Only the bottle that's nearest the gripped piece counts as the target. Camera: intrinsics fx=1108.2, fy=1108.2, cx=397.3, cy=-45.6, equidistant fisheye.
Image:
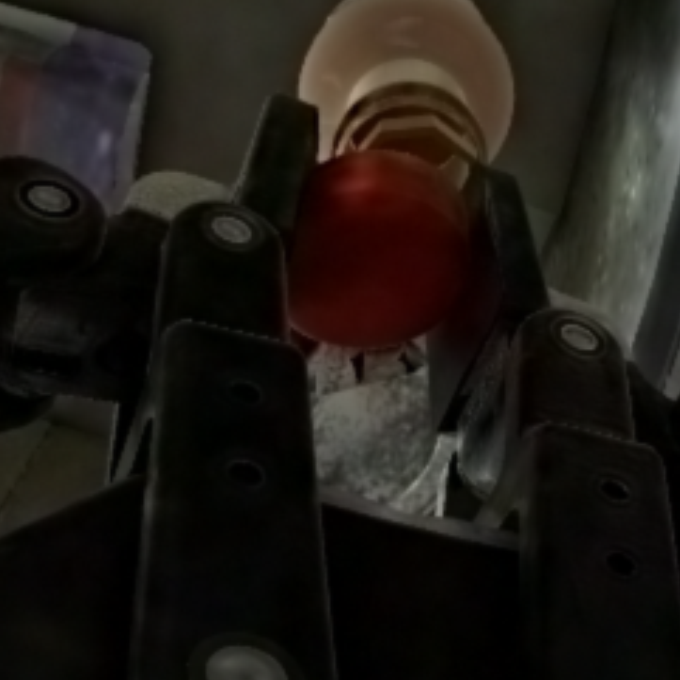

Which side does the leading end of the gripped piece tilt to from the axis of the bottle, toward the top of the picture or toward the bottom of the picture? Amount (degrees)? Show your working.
Leading end at (371, 226)
10 mm back along its center line: (373, 265)
If it were straight, that would be at (369, 247)
The difference has a component of 18.0 px toward the bottom of the picture
At about 7.41 px/mm, that's 18.0 / 7.41 = 2.4 mm
Its rear end leans asin(2.4 / 10) = 14° that way, so its leading end points toward the top of the picture
Answer: 14 degrees up
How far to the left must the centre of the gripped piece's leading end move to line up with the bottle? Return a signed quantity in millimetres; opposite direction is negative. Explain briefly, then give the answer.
Leading end at (371, 226), bottle at (414, 192)
Gap along the axis ≈ 16.9 mm
Pushed straight on, it lands at (374, 196)
Its miss has a component of 40.9 px to the left
Scale that way ≈ 6.65 px/mm
Offset = 40.9 / 6.65 = 6.2 mm
Answer: -6.2
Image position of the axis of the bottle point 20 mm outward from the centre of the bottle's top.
(417, 228)
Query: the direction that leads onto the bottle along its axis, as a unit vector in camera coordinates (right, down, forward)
[0.00, -0.03, 1.00]
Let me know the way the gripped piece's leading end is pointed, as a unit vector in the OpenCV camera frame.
[-0.05, -0.27, 0.96]
